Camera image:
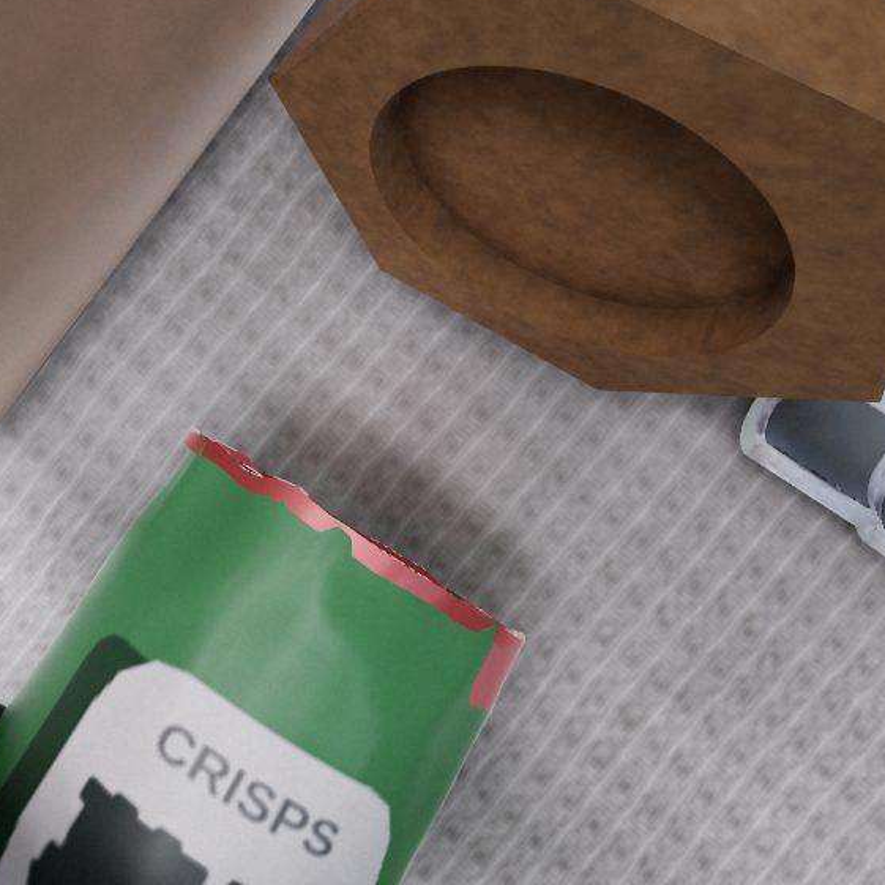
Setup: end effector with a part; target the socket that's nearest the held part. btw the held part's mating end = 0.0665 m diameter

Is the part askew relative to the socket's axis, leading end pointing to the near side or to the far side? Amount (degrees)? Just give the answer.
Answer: 6° to the near side
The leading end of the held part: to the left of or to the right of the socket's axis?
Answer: Left
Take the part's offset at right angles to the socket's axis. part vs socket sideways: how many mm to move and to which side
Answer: 7 mm, right
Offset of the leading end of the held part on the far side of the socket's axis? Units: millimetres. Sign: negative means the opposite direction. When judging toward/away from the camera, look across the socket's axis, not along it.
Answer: 32
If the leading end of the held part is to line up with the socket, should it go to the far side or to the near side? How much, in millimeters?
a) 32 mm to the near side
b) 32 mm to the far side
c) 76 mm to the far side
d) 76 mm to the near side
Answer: a
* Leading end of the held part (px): (356, 521)
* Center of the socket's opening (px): (555, 234)
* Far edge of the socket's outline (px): (508, 313)
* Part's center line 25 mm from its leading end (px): (278, 657)
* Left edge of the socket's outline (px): (369, 142)
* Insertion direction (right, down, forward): [0.49, -0.79, 0.38]
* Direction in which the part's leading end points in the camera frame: [0.52, -0.81, 0.27]
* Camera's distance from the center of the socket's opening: 12.3 cm
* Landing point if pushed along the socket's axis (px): (481, 292)
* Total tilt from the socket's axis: 6°
